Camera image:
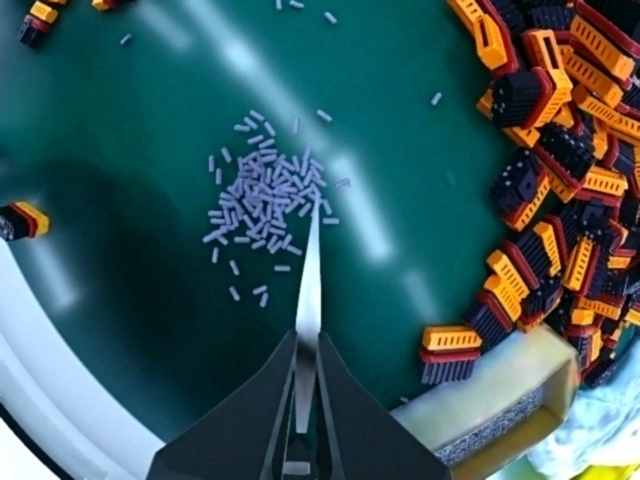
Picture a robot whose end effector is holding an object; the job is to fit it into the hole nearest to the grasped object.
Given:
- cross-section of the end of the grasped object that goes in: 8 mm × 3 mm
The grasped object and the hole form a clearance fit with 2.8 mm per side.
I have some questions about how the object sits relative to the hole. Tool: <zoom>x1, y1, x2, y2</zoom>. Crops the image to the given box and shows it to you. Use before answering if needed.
<zoom>260, 370, 370, 480</zoom>
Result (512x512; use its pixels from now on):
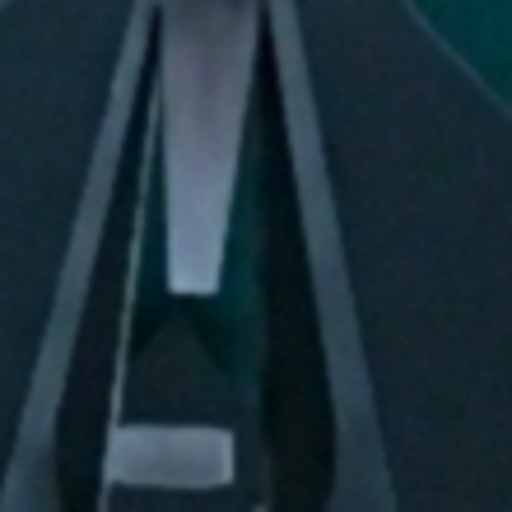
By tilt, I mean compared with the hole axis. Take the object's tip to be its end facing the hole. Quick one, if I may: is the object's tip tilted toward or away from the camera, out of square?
Away
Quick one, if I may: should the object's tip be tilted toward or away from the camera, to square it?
Toward
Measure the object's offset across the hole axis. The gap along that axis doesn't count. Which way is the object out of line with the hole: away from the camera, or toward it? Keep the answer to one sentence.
It is out of line away from the camera.
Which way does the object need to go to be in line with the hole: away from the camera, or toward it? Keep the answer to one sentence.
It needs to go toward the camera.
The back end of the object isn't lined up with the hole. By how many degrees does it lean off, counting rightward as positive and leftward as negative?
+2.8°
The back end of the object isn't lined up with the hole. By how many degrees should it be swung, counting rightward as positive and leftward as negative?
-2.8°
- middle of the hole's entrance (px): [170, 455]
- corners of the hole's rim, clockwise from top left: [118, 428], [224, 431], [224, 482], [115, 480]
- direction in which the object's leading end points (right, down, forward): [-0.07, 0.95, 0.30]
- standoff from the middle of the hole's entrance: 32 mm
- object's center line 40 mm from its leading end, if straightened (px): [184, 37]
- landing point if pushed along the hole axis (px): [199, 429]
